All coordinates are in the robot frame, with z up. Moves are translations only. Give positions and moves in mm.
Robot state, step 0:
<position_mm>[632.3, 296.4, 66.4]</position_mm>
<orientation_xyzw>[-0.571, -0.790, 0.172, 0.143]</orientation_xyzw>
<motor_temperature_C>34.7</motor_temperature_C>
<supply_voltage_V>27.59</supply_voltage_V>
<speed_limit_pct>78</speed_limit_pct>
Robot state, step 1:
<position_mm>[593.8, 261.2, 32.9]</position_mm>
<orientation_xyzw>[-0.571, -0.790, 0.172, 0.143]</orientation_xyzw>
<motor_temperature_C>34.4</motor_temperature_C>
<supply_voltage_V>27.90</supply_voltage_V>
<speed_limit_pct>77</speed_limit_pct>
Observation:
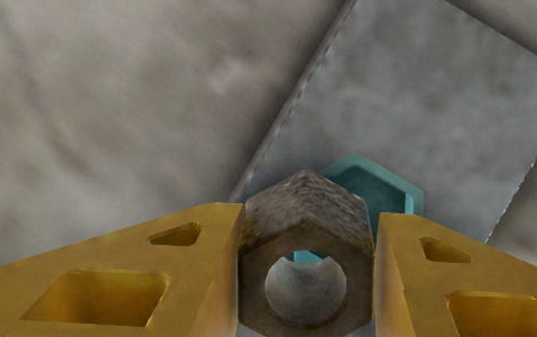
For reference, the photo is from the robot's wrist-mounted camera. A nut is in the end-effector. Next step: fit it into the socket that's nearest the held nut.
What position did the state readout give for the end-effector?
[593.8, 261.2, 32.9]

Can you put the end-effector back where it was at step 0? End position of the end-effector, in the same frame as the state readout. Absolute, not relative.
[632.3, 296.4, 66.4]

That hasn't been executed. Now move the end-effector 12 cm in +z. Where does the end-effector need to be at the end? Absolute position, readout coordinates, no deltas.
[593.8, 261.2, 152.9]

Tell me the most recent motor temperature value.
34.4 C
